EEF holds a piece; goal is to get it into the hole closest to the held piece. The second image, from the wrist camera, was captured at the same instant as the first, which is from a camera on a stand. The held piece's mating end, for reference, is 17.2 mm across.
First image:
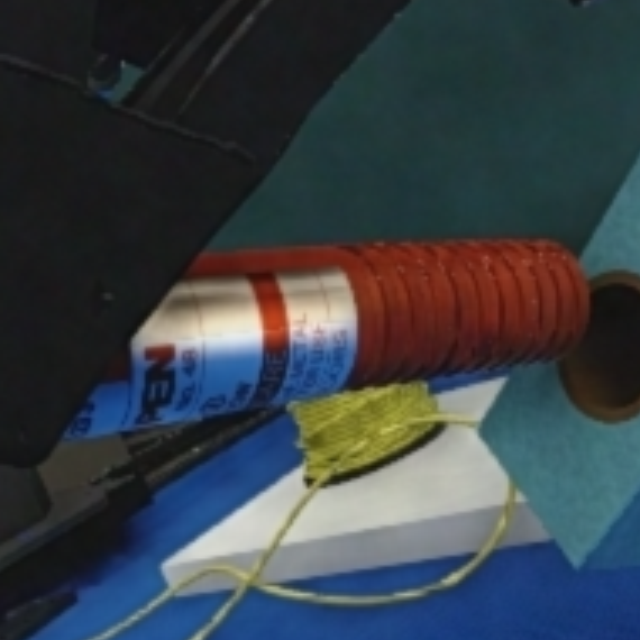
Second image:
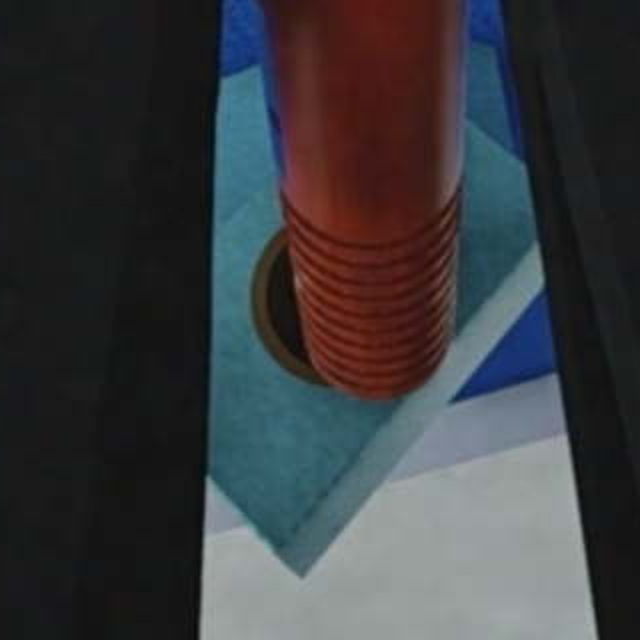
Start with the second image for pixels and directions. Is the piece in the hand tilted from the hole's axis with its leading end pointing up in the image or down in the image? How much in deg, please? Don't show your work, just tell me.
down, 10.9 deg
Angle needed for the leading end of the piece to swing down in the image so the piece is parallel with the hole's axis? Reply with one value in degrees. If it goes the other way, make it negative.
-10.9
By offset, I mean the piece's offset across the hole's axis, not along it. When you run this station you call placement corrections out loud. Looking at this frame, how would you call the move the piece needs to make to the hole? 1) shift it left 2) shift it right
1
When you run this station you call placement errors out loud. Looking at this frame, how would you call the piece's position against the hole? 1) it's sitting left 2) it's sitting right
2
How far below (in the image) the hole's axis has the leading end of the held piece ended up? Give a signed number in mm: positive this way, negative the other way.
6
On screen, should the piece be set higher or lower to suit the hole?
higher
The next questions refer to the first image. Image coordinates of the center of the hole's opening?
(612, 346)
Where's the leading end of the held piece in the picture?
(547, 300)
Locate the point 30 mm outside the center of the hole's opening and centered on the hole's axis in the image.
(453, 319)
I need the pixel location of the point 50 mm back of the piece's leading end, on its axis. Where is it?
(226, 331)
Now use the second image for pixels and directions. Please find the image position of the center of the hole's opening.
(339, 293)
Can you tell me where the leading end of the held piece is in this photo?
(378, 327)
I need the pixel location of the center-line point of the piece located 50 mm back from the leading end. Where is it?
(364, 68)
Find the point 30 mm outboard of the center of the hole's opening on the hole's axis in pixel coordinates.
(325, 215)
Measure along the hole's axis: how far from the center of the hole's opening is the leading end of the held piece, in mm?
8 mm
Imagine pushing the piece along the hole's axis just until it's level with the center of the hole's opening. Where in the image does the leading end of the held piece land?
(379, 344)
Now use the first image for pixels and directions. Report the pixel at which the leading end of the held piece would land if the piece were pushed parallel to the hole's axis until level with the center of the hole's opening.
(586, 308)
